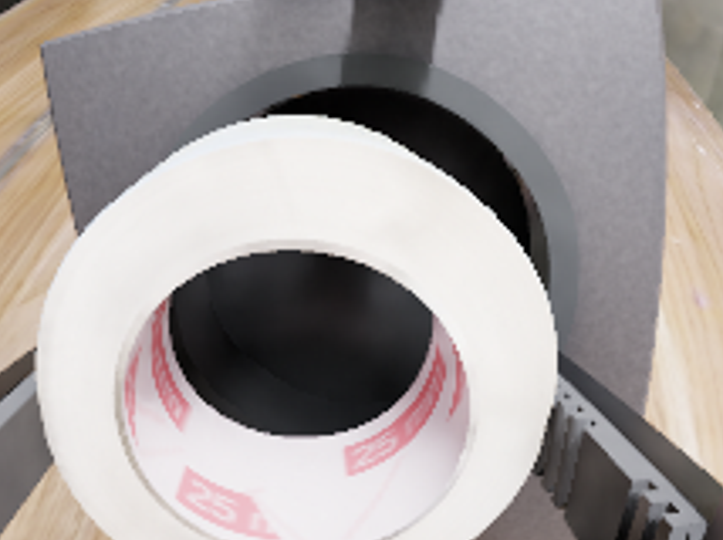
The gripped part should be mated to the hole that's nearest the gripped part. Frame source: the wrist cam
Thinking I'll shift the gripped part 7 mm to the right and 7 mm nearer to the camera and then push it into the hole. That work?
Not yet. Tilt the gripped part's back end 9° to the left and 3° further from the camera, pivoting on its leading end. Then make that move, and push it straight in.
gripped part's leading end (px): (292, 323)
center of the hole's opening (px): (351, 289)
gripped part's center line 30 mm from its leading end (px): (289, 424)
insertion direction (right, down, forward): [0.20, -0.40, 0.90]
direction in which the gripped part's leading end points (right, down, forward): [0.03, -0.40, 0.92]
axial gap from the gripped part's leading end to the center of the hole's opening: 7 mm
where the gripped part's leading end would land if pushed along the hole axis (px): (299, 307)
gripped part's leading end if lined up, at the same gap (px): (347, 304)
